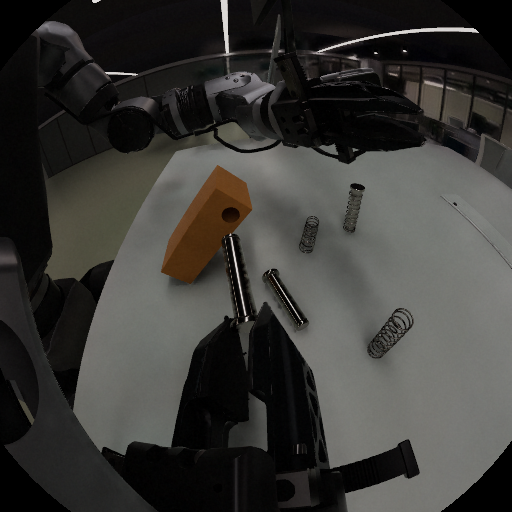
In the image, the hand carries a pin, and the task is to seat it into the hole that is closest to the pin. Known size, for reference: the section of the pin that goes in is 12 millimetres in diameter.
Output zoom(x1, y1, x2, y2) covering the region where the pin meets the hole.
zoom(180, 180, 300, 300)
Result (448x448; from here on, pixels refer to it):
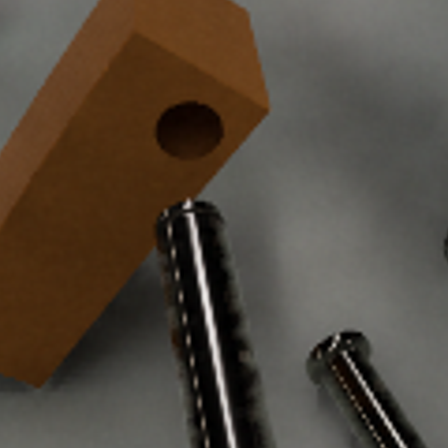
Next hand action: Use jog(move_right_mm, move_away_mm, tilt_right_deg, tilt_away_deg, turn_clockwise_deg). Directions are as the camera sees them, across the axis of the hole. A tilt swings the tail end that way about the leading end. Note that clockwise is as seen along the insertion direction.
jog(1.2, 2.0, -5, -9, 0)
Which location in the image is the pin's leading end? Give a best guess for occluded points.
(189, 222)
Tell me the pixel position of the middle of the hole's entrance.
(189, 131)
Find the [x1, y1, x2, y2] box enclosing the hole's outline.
[155, 102, 223, 159]
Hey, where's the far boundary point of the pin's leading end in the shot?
(190, 245)
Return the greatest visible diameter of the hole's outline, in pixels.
69 px
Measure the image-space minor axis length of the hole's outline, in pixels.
57 px
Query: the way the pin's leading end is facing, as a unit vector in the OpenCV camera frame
[-0.21, -0.78, 0.59]
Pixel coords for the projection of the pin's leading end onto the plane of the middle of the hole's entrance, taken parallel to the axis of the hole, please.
(182, 123)
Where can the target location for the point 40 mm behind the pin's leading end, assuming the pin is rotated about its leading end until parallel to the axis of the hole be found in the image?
(203, 409)
